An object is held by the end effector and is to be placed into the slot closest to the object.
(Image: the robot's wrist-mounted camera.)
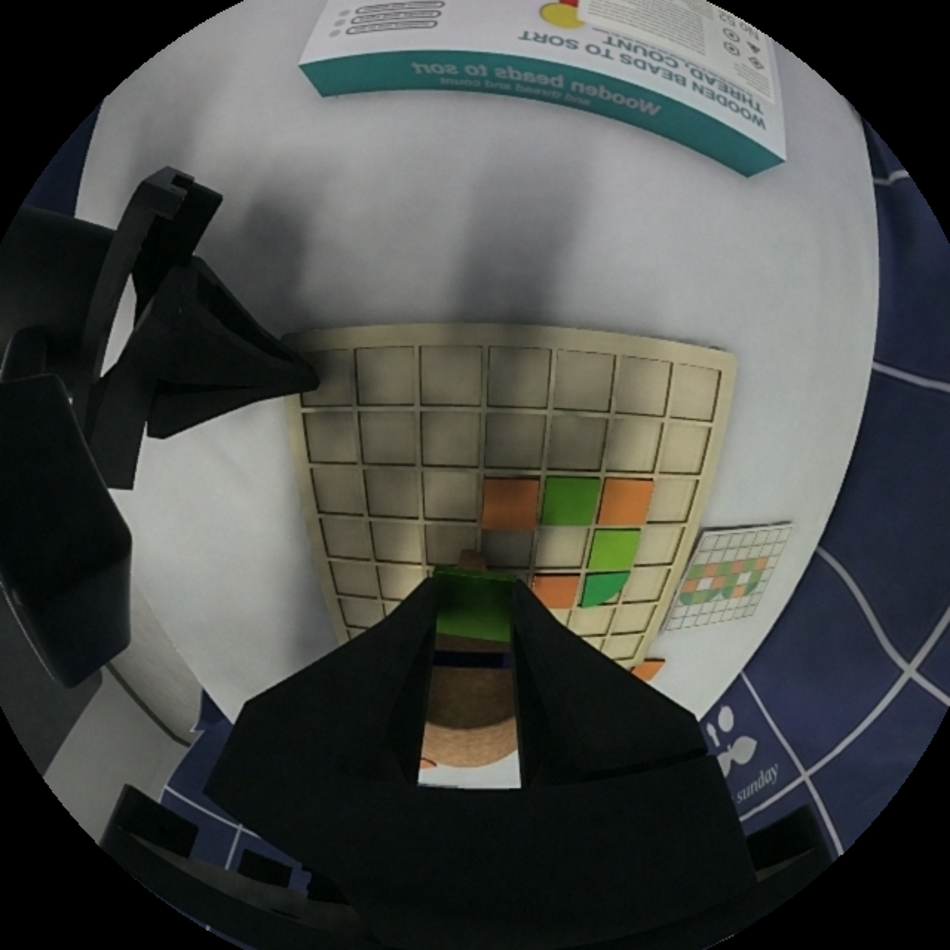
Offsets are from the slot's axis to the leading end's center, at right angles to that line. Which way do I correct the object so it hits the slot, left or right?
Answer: left
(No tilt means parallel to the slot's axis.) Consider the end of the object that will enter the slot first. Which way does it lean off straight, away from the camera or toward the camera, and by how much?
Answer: Toward the camera, 5°
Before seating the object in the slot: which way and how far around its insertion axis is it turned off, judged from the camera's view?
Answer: clockwise 7°
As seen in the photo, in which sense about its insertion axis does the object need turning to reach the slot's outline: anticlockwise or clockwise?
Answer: anticlockwise
